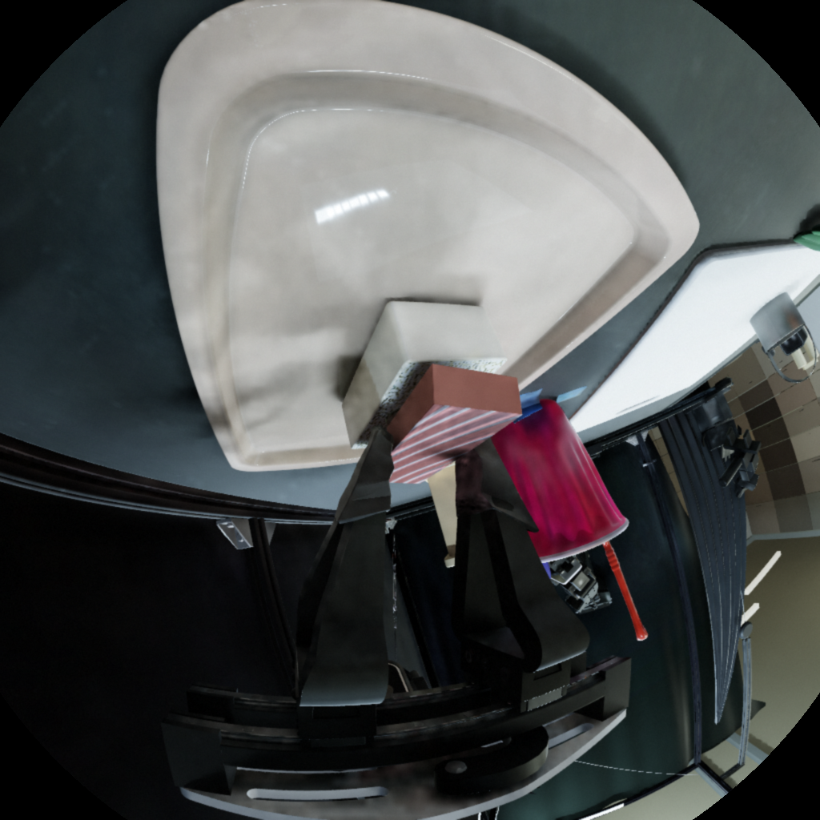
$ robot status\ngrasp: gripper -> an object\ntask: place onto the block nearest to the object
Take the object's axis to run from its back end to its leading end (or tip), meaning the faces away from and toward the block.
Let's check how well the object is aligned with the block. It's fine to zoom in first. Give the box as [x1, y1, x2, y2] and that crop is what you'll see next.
[290, 260, 570, 540]
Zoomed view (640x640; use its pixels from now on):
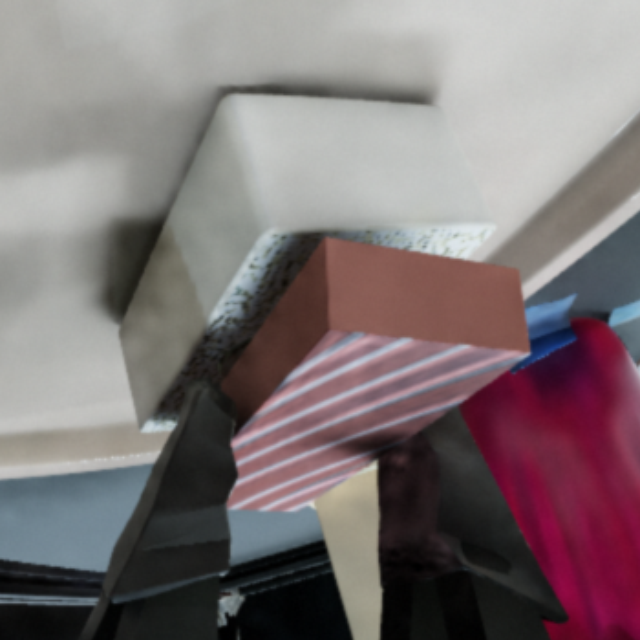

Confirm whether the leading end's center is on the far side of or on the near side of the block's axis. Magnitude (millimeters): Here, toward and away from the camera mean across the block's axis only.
Near side, 7.7 mm

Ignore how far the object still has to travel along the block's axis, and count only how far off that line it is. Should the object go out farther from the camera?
Yes

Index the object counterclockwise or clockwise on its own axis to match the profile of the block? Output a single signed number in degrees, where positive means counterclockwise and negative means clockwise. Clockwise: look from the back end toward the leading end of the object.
-4

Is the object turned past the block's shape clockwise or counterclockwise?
counterclockwise

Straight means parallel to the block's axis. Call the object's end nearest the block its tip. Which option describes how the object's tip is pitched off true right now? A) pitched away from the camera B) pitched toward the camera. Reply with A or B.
A

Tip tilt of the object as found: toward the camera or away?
As found, the tip is tilted 5° away from the camera.

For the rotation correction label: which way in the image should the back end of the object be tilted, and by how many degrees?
Right, 13°

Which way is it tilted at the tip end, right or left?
right
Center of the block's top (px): (291, 352)
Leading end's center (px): (304, 383)
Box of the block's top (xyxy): [134, 231, 506, 440]
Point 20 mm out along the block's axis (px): (326, 470)
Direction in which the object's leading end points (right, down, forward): [-0.03, -0.91, 0.42]
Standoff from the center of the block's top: 7.9 mm
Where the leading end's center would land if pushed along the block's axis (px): (290, 335)
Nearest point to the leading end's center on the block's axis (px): (304, 398)
